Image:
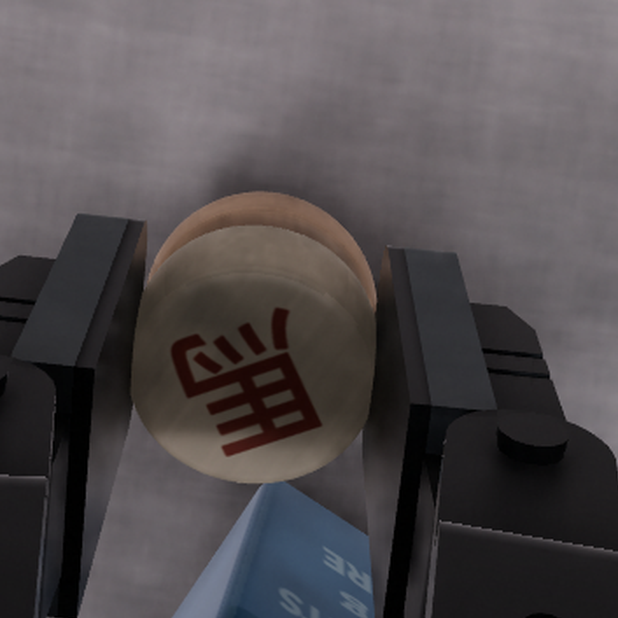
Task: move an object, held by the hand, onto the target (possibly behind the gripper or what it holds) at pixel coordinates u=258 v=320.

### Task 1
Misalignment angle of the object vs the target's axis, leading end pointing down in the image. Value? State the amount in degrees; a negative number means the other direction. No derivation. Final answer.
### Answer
-15

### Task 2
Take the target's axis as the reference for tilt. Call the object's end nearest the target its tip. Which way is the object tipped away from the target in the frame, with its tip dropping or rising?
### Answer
rising

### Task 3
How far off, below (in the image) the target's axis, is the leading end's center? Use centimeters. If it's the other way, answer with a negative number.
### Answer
-0.05
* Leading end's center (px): (256, 328)
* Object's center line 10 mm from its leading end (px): (251, 379)
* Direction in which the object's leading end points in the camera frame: [0.08, -0.36, 0.93]

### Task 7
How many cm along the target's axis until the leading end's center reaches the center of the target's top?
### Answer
Can't tell exactly when looking along the axis: probably 0.00 to 1.30 cm. A side view would help.
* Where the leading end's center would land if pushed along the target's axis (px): (257, 315)
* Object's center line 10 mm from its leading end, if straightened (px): (252, 355)
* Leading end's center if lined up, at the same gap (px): (257, 333)
